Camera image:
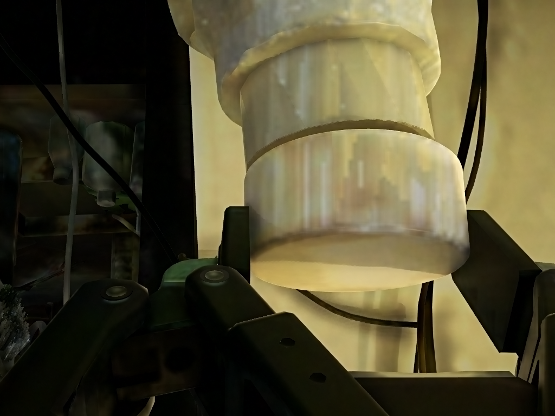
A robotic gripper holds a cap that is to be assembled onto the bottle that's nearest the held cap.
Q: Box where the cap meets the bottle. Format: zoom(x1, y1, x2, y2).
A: zoom(130, 0, 470, 340)
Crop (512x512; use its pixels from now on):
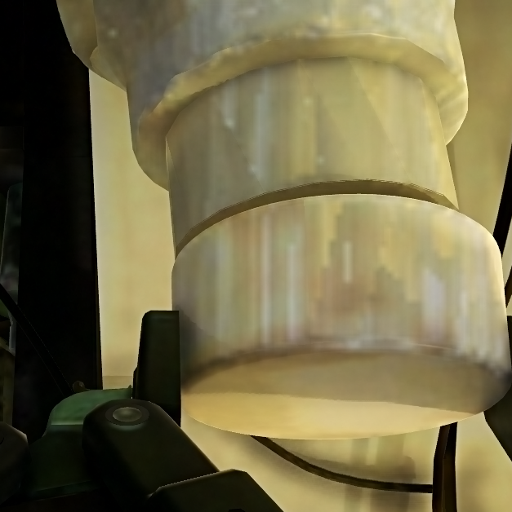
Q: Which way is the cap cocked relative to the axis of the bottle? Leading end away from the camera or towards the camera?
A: Away
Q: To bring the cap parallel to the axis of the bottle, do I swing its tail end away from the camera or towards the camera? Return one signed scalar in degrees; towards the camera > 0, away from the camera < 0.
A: -3
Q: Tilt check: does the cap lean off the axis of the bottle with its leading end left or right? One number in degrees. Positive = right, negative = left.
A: 5
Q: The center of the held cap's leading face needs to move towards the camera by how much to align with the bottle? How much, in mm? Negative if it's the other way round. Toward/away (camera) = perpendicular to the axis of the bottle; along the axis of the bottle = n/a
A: 0
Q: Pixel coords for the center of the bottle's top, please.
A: (316, 247)
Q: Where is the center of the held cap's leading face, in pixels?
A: (332, 269)
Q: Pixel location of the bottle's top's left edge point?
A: (176, 269)
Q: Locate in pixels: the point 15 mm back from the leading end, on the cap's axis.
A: (336, 342)
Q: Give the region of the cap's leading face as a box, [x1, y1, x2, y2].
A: [172, 190, 498, 325]
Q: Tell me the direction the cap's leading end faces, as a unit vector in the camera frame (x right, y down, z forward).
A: [0.00, -0.93, 0.37]
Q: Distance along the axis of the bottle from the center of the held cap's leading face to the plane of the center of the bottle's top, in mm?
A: 5 mm
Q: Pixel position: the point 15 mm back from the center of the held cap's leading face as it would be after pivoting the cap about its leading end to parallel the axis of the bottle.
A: (344, 343)
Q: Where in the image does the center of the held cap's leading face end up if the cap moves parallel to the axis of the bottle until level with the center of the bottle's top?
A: (328, 245)
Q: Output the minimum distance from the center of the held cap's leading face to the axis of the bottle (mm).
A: 2
